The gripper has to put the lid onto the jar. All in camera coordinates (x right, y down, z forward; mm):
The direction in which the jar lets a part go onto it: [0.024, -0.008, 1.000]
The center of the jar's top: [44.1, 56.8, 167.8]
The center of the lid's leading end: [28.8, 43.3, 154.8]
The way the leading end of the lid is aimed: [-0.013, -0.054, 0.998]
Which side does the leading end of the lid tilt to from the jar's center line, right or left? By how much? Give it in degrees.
2° left

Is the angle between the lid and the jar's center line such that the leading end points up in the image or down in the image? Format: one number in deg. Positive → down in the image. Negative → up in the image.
-3

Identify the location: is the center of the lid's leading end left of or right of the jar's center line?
Left

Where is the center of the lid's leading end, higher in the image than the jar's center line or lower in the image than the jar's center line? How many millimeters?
13.6 mm higher
